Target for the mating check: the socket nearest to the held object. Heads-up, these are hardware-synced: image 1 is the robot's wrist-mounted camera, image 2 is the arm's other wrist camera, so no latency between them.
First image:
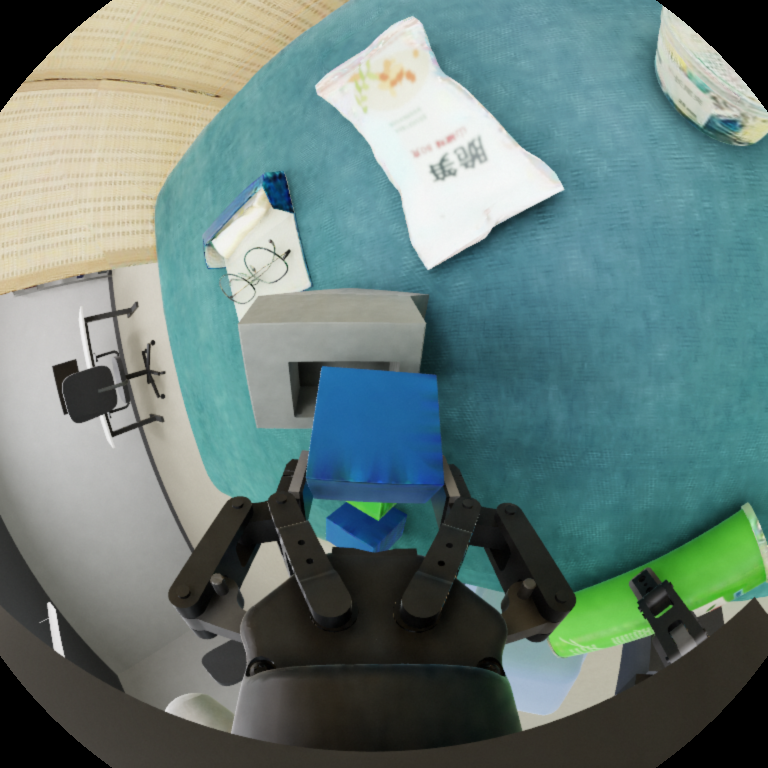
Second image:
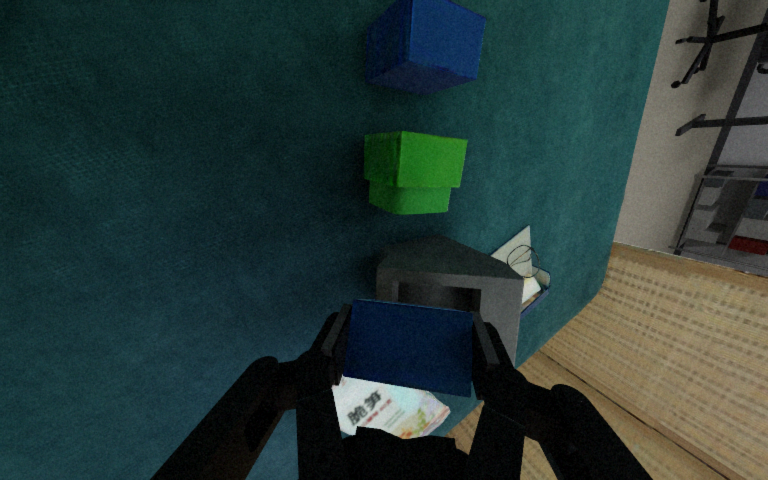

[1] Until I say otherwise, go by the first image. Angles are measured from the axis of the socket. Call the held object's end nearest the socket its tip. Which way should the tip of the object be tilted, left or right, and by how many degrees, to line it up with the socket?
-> Left, 7 degrees

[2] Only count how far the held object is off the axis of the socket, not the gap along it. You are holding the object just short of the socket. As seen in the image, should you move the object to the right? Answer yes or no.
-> No

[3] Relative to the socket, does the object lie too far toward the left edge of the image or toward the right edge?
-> It lies too far toward the right edge.

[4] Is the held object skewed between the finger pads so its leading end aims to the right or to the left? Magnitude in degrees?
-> 0 degrees

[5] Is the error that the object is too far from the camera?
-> No

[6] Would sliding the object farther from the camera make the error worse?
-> No

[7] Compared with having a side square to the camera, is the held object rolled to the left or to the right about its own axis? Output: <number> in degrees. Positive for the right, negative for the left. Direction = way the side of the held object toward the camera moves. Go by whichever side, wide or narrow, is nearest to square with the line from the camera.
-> 5

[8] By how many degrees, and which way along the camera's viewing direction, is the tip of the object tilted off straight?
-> 22° toward the camera

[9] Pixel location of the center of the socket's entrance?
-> (344, 390)

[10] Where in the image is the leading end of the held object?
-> (376, 389)

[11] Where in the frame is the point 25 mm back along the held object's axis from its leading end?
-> (375, 427)

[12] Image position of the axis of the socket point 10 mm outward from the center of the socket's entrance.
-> (344, 400)

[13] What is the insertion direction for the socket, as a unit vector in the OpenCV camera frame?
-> [-0.11, -0.55, 0.83]

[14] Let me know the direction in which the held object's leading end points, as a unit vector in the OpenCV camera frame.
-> [0.01, -0.83, 0.56]

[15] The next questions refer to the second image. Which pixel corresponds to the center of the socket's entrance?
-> (433, 311)

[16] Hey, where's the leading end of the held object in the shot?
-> (407, 329)

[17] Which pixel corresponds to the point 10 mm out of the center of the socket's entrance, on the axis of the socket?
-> (433, 316)

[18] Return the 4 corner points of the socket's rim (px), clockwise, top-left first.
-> (392, 281), (481, 289), (476, 342), (390, 330)

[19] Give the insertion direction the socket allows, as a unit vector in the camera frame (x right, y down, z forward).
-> [0.21, -0.14, 0.97]

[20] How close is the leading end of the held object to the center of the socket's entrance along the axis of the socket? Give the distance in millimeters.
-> 14.0 mm

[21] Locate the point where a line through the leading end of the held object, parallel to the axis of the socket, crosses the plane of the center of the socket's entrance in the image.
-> (409, 320)

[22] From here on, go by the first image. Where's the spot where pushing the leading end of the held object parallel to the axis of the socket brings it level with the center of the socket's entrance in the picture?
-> (374, 376)
